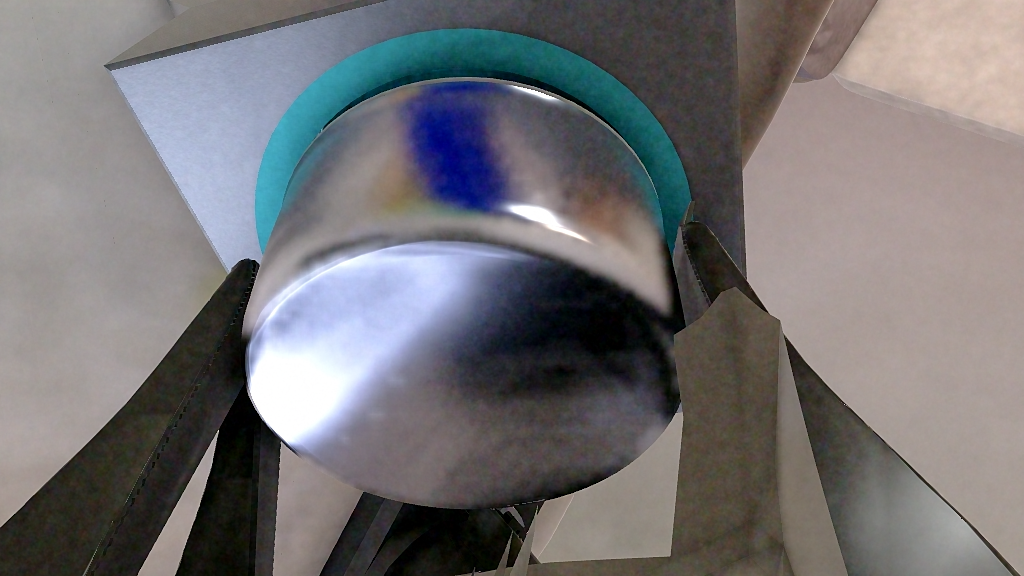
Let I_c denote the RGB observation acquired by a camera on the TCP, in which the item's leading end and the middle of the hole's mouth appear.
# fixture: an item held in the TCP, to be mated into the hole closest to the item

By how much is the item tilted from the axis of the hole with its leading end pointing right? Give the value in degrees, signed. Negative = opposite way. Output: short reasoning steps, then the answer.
Leading end at x=474, y=247
30 mm back along its center line: x=468, y=367
If it were straight, that would be at x=461, y=354
The difference has a component of 8.5 px right
At about 6.4 px/mm, that's 8.5 / 6.4 = 1.3 mm
Its rear end leans asin(1.3 / 30) = 2° that way, so its leading end points left
So: -2

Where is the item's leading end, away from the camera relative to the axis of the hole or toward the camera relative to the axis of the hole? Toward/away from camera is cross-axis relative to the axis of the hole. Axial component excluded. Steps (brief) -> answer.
Leading end at x=474, y=247, hole at x=474, y=250
Gap along the axis ≈ 5.0 mm
Pushed straight in, it lands at x=475, y=233
Its miss has a component of 16.9 px toward the camera
Scale that way ≈ 4.23 px/mm
Offset = 16.9 / 4.23 = 4.0 mm
So: Toward

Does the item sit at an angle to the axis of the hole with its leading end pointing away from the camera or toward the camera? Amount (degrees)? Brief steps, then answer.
If it were straight, the item would be seen about 34° from end-on
It's seen about 39° from end-on
Its rear end leans 39 - 34 = 5° away from the camera, so its leading end points toward the camera
So: 5° toward

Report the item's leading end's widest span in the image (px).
373

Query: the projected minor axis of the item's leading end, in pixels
293

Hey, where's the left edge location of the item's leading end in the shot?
x=286, y=229

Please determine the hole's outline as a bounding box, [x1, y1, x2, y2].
[288, 67, 658, 382]

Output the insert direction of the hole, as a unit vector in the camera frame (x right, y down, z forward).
[0.02, -0.60, 0.80]

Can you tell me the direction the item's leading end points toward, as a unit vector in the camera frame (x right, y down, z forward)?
[-0.01, -0.68, 0.74]

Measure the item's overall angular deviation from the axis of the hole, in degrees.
6
